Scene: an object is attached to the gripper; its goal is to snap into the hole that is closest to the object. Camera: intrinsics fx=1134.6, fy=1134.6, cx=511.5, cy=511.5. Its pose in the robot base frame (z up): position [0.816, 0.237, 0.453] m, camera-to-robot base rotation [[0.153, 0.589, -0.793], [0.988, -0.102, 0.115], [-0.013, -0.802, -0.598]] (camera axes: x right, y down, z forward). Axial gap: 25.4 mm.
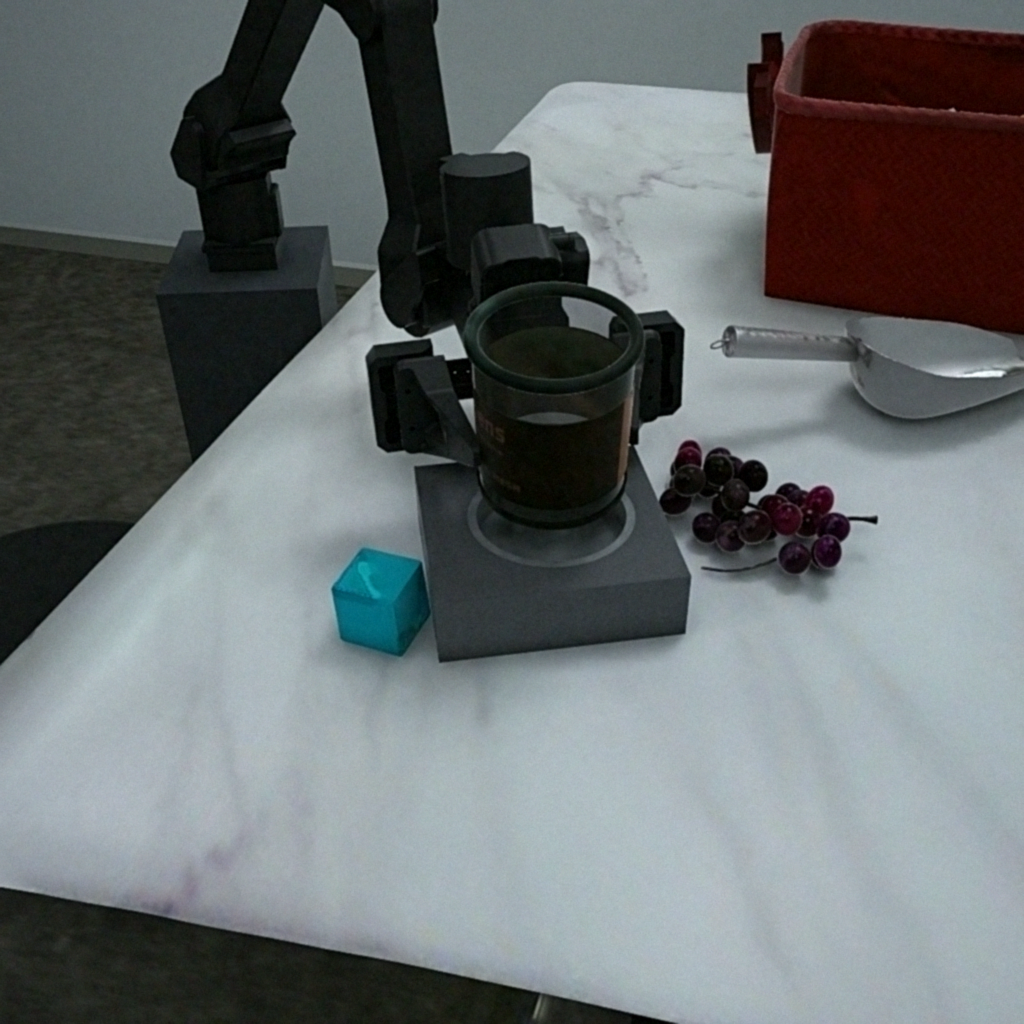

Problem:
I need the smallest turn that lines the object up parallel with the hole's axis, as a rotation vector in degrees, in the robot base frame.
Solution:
[-1, -8, 0]

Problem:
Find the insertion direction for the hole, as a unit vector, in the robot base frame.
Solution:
[0.00, 0.00, -1.00]

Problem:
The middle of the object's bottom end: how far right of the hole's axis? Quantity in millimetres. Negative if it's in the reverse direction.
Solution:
0

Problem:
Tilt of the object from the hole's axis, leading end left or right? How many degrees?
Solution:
0°

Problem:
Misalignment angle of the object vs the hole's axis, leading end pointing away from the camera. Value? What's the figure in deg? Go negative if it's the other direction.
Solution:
+8

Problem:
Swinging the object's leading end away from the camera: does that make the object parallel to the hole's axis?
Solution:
No

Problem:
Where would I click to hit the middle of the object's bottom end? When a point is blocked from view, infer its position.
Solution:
(551, 477)

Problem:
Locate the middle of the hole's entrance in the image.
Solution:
(551, 513)

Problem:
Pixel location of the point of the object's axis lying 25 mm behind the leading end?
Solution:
(552, 444)

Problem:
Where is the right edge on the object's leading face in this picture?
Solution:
(626, 478)

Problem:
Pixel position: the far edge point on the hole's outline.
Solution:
(551, 471)

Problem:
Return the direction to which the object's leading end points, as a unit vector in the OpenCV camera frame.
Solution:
[0.02, 0.72, 0.70]

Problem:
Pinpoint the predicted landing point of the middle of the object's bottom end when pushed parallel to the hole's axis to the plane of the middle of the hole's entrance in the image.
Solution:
(551, 514)
